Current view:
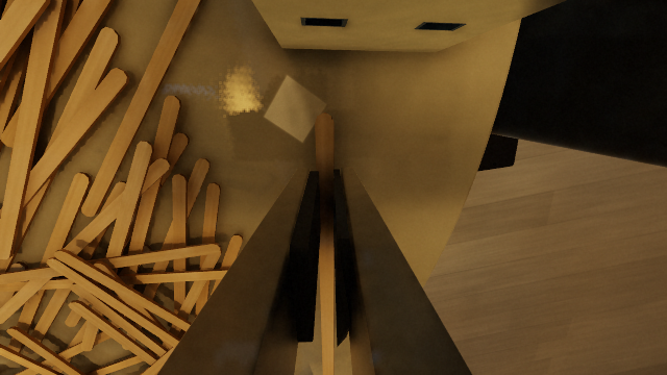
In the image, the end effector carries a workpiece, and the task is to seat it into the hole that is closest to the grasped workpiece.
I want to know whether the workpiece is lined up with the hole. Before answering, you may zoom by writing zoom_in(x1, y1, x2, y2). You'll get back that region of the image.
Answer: zoom_in(140, 0, 440, 300)
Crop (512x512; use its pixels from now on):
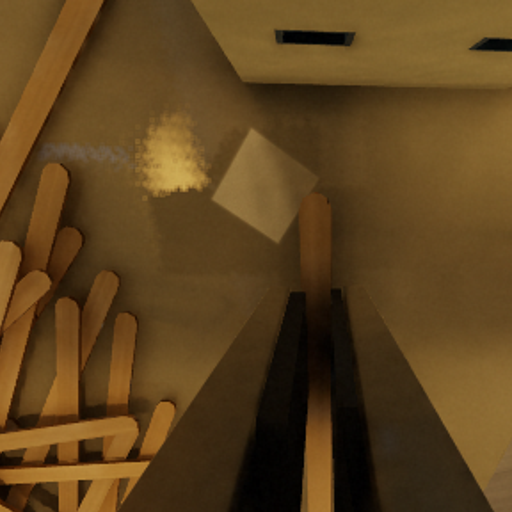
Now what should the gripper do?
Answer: Twist the workpiece 15° clockwise, as seen from its back end. Then guide it straight in.
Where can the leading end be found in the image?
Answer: [315, 192]
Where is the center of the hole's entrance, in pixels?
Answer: [314, 38]
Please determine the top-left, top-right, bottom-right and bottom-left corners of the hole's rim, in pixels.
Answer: [281, 31], [348, 33], [344, 44], [283, 42]
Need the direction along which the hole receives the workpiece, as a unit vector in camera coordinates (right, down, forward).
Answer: [0.01, -0.93, -0.37]
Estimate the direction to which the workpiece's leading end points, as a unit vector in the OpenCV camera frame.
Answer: [0.00, -0.93, -0.38]
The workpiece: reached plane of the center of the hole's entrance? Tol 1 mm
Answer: no
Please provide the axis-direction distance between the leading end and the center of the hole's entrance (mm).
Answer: 21.9 mm
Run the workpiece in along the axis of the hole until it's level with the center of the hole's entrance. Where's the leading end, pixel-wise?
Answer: [314, 39]
